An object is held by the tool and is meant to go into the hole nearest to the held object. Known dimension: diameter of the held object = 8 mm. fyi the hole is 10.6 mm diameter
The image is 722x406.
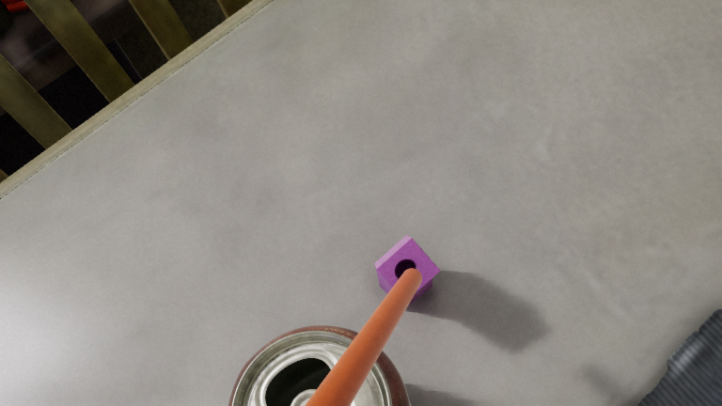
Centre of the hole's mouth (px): [406, 271]
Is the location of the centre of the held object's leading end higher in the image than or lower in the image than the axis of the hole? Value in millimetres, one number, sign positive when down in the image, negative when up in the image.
0
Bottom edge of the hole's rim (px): [406, 283]
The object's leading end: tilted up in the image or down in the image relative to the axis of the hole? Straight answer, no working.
Up
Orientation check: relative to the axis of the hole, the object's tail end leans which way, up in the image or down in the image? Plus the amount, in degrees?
Down, 7 degrees
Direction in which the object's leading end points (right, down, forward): [0.22, -0.11, 0.97]
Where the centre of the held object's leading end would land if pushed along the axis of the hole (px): [406, 270]
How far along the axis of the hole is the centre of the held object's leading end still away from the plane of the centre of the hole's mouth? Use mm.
Can't tell exactly from nearly end-on: roughly 24 to 54 mm. A look from the side would settle it.
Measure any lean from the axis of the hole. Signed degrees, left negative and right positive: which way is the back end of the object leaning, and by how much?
-13°
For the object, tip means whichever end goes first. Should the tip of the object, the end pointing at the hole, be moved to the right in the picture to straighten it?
No
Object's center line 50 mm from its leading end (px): [390, 311]
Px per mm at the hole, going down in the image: 2.3
